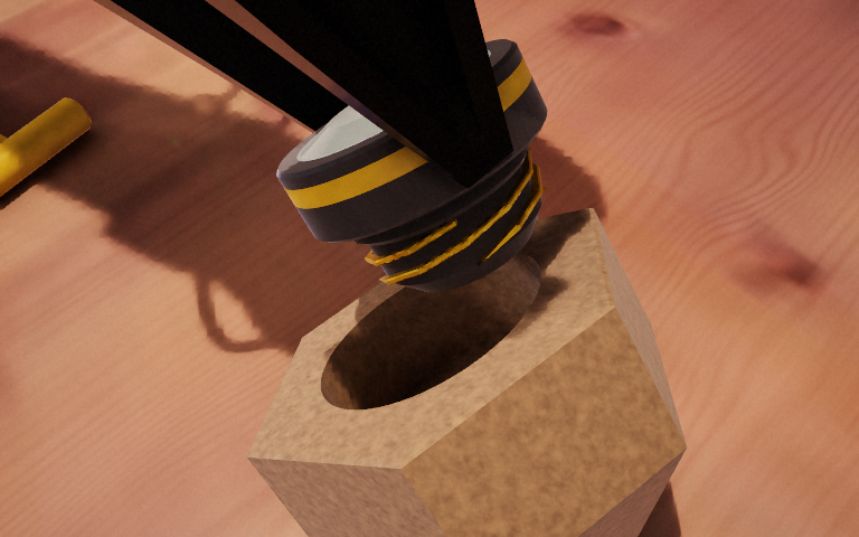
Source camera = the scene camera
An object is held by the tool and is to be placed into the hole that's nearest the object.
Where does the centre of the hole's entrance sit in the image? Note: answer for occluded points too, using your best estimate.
(427, 324)

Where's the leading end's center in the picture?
(473, 254)

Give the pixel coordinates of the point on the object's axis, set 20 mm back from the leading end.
(428, 171)

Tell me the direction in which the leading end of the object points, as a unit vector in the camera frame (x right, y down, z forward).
[0.46, 0.82, 0.35]

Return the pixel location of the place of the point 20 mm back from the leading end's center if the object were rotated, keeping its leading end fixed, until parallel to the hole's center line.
(426, 172)

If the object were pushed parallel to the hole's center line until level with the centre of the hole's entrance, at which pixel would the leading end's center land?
(492, 286)

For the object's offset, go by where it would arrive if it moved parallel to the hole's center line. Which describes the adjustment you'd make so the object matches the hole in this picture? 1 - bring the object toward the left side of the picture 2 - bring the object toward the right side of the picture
1

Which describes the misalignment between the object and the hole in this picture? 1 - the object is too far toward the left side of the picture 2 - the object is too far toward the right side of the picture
2

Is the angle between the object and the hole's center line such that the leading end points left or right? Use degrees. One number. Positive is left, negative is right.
1

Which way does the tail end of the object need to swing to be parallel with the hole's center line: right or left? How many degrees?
Left, 1°

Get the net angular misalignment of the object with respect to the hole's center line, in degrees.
1°
